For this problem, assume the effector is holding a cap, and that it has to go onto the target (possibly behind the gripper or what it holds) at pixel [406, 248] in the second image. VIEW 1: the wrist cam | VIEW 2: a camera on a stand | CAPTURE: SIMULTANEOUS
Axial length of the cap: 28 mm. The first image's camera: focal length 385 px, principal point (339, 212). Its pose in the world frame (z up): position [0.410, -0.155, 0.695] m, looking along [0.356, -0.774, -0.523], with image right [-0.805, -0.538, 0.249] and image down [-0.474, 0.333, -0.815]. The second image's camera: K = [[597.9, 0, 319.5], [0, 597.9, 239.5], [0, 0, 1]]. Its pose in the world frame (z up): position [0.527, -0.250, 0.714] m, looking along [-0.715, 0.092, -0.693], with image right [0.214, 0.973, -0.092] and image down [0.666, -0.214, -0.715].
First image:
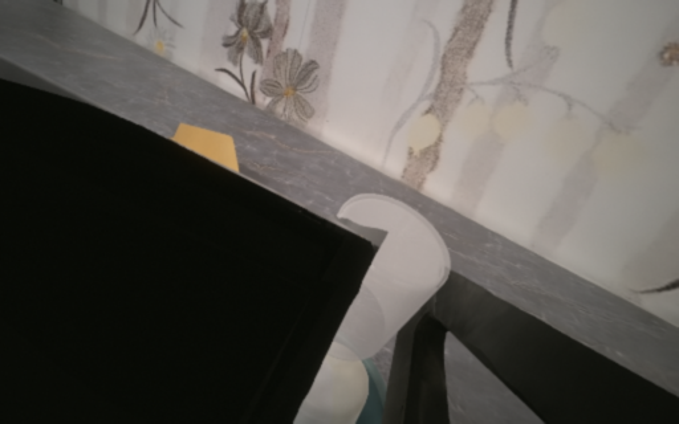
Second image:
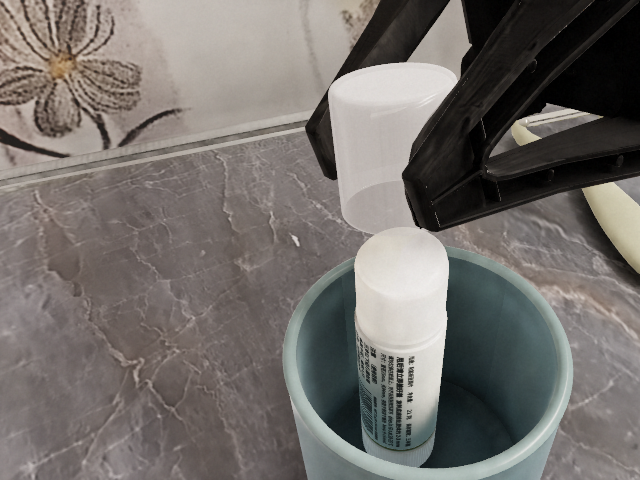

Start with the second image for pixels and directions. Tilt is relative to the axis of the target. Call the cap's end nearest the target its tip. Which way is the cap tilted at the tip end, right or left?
Right
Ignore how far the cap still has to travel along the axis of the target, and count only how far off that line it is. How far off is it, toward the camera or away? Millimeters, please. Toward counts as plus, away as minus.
+4.5 mm
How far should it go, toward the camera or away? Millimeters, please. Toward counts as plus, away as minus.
-4.5 mm
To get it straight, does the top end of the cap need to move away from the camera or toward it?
Toward
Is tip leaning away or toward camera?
toward
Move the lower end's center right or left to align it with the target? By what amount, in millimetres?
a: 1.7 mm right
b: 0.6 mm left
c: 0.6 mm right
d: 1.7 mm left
a
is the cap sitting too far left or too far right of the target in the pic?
too far left
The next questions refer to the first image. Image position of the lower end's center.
(341, 310)
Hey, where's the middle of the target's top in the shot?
(329, 371)
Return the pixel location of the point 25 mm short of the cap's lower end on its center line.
(391, 243)
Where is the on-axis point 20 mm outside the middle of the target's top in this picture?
(349, 319)
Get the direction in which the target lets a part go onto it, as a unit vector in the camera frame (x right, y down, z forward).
[-0.25, 0.82, 0.52]
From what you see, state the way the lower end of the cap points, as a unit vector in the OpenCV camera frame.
[-0.41, 0.69, 0.59]
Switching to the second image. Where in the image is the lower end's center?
(399, 205)
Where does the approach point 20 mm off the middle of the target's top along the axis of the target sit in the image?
(407, 184)
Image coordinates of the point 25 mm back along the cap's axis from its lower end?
(392, 94)
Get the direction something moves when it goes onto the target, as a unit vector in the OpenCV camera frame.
[0.09, 0.71, 0.69]
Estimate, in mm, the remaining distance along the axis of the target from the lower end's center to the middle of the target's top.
17.7 mm
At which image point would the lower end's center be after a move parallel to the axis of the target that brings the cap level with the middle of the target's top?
(399, 261)
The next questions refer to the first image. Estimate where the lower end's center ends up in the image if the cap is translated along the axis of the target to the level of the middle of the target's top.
(324, 355)
